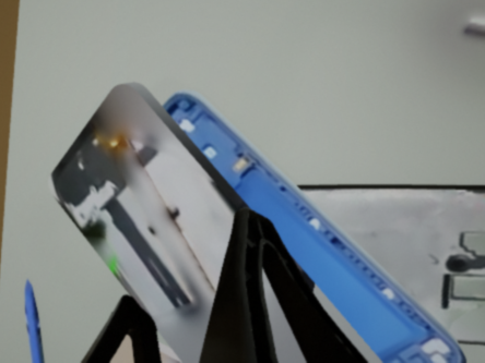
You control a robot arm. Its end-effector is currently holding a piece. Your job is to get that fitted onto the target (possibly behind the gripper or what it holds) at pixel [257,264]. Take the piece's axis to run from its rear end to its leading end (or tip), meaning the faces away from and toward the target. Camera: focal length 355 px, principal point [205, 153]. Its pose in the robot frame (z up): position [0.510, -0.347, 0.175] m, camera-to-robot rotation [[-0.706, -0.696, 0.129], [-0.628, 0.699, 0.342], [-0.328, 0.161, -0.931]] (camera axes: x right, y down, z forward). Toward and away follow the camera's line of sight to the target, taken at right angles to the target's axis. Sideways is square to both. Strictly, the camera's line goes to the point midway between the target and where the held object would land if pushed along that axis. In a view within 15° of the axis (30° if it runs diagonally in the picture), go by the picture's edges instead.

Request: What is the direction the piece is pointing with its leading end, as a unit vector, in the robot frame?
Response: [0.01, -0.16, -0.99]

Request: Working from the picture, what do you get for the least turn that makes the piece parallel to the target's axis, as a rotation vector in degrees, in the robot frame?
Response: [9, 1, 0]

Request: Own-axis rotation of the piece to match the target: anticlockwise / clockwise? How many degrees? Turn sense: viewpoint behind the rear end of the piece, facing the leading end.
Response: 6° anticlockwise

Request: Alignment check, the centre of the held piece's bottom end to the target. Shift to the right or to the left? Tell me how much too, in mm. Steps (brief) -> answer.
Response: Leading end at [197, 267], target at [257, 264]
Gap along the axis ≈ 29.8 mm
Pushed straight on, it lands at [219, 239]
Its miss has a component of 45.8 px to the left
Scale that way ≈ 2.11 px/mm
Offset = 45.8 / 2.11 = 21.7 mm
Answer: 21.7 mm right

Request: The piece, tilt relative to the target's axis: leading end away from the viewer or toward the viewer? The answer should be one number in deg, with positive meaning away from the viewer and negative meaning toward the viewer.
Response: -9

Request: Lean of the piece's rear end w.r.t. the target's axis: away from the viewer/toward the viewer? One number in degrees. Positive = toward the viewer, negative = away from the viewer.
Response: -9

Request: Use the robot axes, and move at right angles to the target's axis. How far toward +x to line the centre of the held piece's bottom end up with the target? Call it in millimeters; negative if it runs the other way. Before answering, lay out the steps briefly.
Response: Move to the right ≈ 21.8 mm, along [-0.97, -0.26, 0.00]
Move away from the viewer ≈ 0.4 mm, along [-0.26, 0.97, 0.00]
x: 21.8 × -0.97 + 0.4 × -0.26 = -21.2 mm
Answer: -21.2

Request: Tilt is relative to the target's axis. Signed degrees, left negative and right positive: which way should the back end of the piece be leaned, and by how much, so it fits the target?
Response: +2°

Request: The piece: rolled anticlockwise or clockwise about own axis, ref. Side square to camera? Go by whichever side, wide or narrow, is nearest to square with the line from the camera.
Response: clockwise
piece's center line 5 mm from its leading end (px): [192, 274]
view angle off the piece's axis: 43°
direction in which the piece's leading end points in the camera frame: [0.42, -0.28, 0.87]
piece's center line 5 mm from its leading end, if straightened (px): [193, 273]
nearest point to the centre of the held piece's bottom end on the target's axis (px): [243, 298]
